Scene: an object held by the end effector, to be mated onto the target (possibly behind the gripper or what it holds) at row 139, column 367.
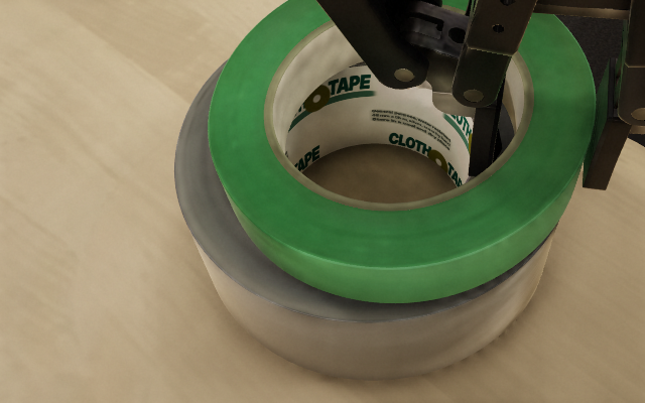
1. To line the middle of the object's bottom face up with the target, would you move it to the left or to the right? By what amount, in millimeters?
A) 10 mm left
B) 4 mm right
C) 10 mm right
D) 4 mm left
A

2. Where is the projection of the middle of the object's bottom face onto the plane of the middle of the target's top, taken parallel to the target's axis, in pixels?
(396, 156)

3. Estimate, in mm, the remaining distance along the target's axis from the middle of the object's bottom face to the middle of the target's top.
8 mm

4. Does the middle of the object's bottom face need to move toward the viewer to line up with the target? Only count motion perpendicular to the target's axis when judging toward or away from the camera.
no

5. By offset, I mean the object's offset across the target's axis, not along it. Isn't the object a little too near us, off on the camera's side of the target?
Yes

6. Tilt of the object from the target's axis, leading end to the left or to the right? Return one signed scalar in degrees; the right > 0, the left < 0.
3

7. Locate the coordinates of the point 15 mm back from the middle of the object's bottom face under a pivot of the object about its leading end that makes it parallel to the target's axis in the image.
(396, 112)

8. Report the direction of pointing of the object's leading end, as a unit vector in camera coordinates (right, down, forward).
[0.13, 0.49, 0.86]

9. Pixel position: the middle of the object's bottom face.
(396, 141)

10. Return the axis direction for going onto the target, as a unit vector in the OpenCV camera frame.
[0.09, 0.56, 0.83]

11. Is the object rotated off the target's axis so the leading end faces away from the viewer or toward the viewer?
away

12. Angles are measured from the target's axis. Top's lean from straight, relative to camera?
4° toward the camera.
